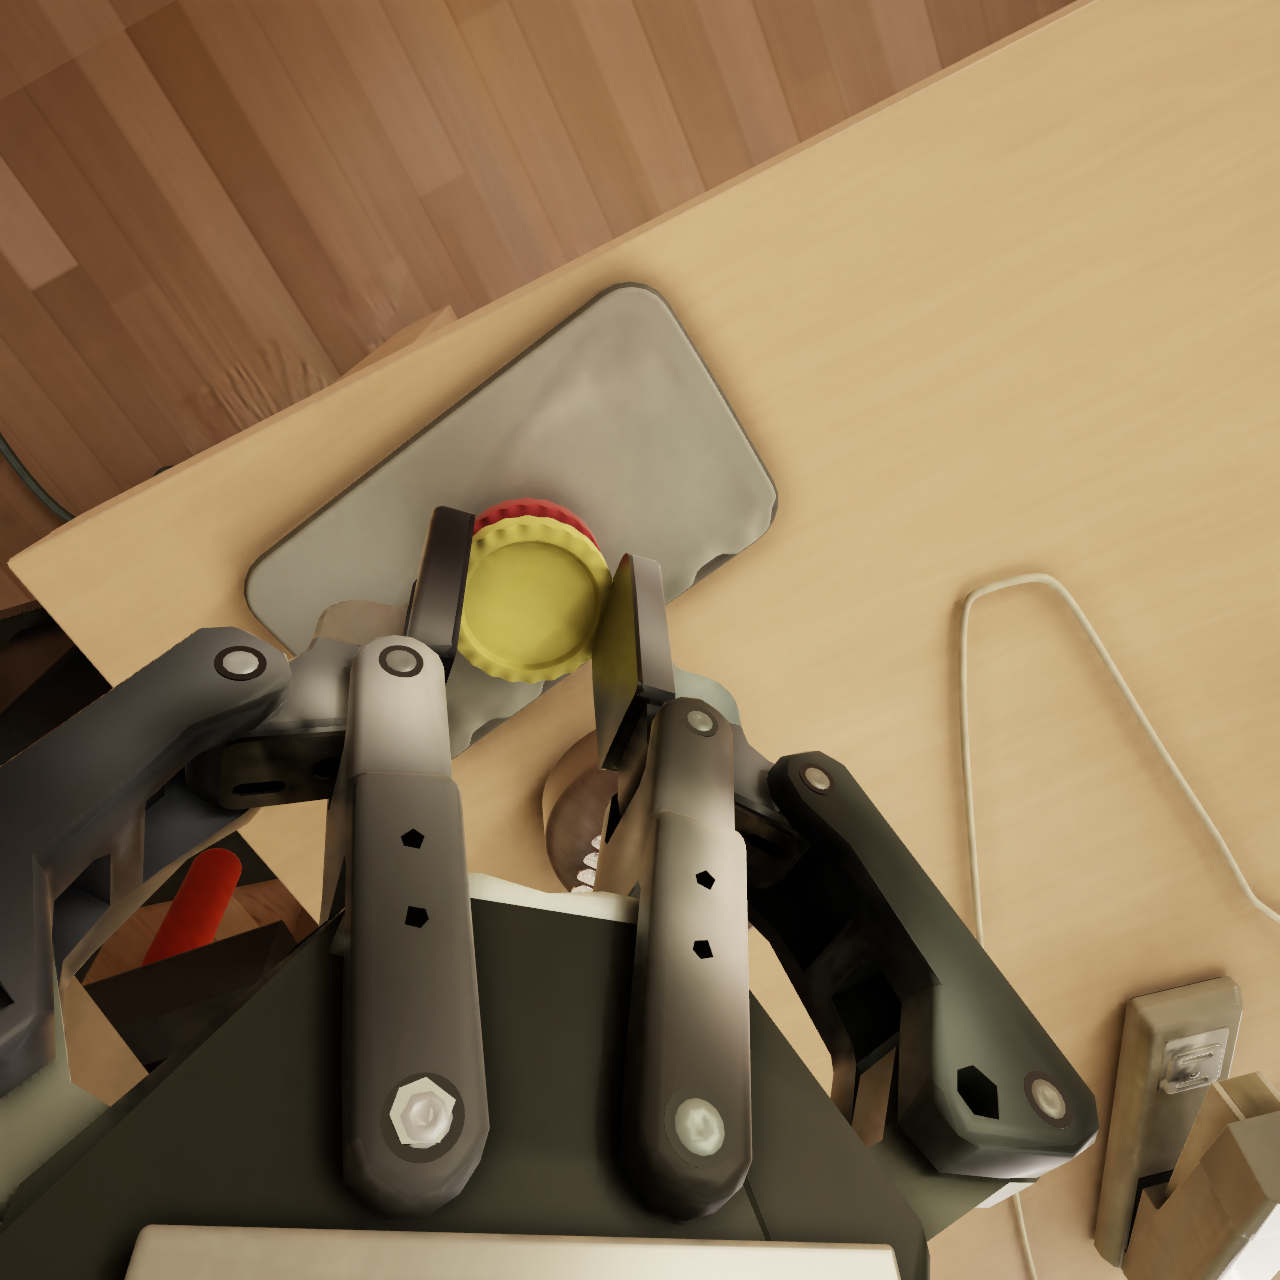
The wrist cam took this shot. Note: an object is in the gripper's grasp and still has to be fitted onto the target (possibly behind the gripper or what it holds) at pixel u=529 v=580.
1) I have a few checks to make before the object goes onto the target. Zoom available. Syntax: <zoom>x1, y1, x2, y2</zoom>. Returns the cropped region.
<zoom>330, 430, 650, 750</zoom>
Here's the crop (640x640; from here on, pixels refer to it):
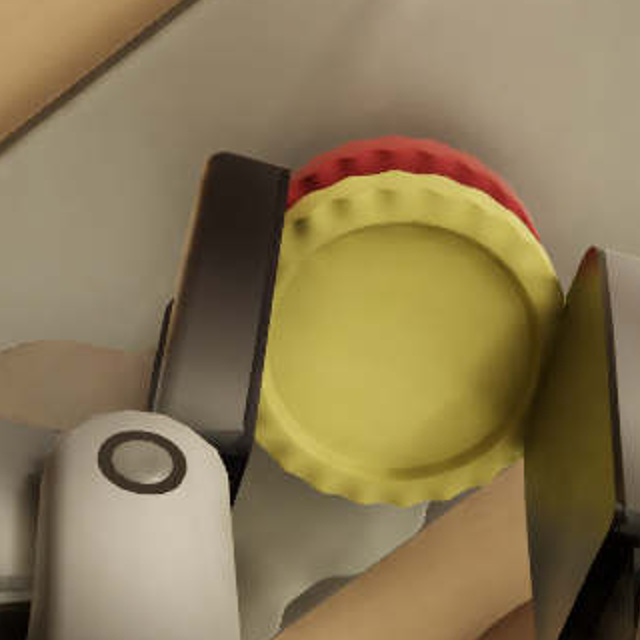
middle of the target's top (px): (398, 301)
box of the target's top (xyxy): [241, 151, 551, 442]
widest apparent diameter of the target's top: 310 px
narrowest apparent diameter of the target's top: 288 px
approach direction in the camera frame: [-0.15, -0.40, 0.90]
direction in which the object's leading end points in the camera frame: [-0.17, -0.42, 0.89]
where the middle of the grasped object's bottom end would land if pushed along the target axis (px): (393, 279)
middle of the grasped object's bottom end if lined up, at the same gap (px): (403, 354)
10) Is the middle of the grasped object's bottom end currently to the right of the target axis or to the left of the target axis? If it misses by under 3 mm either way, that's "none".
none
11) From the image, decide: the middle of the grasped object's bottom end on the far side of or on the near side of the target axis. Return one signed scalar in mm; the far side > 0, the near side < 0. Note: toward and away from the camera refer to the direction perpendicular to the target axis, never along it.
-2
